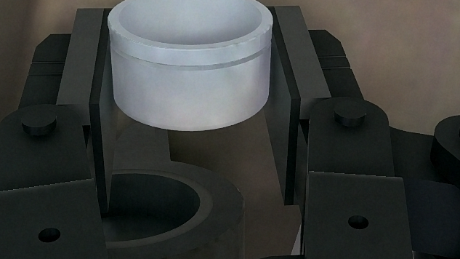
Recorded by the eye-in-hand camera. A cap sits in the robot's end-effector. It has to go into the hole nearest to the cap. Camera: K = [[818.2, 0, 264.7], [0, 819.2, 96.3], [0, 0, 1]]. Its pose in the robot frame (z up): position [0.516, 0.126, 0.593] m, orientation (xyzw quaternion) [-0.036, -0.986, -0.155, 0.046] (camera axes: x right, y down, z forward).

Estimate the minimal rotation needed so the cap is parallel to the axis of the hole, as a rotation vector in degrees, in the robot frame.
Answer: [10, -1, 1]

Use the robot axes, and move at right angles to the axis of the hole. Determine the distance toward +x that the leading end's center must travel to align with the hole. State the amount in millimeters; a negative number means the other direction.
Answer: 14.5

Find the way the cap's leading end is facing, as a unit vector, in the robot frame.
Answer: [0.07, 0.98, -0.17]

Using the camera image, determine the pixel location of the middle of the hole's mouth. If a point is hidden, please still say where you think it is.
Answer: (121, 204)

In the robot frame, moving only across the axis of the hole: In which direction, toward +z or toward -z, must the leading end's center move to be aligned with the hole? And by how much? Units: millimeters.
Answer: +z, 2.5 mm

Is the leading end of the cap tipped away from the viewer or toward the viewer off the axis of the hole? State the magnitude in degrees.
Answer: away, 10°

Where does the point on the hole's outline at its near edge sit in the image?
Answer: (118, 241)

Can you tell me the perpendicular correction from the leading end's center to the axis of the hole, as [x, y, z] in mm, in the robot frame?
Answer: [14.5, -0.9, 2.5]

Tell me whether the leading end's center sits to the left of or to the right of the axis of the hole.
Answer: right

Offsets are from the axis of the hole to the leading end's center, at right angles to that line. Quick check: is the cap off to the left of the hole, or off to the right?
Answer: It's off to the right.

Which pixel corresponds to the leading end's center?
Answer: (191, 95)

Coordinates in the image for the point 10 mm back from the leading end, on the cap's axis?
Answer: (191, 48)

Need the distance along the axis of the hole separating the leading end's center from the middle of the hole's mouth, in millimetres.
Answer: 21.6 mm

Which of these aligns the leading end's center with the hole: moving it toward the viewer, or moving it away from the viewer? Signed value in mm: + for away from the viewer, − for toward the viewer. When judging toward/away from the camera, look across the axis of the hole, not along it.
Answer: -1.9

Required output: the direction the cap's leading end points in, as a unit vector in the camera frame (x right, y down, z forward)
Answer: [-0.03, 0.89, 0.46]

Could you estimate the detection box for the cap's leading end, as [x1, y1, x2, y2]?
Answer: [113, 62, 268, 134]

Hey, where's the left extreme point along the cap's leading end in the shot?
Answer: (113, 98)

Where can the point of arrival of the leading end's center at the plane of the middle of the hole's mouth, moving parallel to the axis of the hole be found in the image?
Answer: (194, 196)
